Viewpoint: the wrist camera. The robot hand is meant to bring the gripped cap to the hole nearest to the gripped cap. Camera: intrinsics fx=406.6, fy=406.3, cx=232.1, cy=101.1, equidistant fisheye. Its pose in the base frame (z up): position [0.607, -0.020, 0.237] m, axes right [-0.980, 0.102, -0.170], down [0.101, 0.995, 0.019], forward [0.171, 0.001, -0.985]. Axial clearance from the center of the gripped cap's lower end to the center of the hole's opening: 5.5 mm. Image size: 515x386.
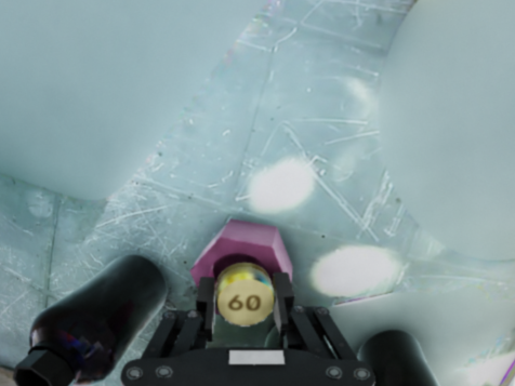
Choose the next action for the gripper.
Tilt the gripped cap's tail end 10° left and 3° away from the camera, pivoting on its leading end. Move the gripped cap 3 mm left. Then slide it straight in.
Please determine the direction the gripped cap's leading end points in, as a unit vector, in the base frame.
[0.18, -0.01, -0.98]
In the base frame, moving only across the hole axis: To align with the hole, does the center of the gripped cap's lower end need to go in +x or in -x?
+x
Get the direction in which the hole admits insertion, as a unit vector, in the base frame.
[0.00, 0.00, -1.00]
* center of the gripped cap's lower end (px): [243, 286]
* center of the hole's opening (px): [239, 281]
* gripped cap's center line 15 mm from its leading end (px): [244, 300]
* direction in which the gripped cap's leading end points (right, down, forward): [-0.01, -0.01, 1.00]
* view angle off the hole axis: 28°
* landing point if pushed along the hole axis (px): [245, 282]
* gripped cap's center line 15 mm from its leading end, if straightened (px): [239, 300]
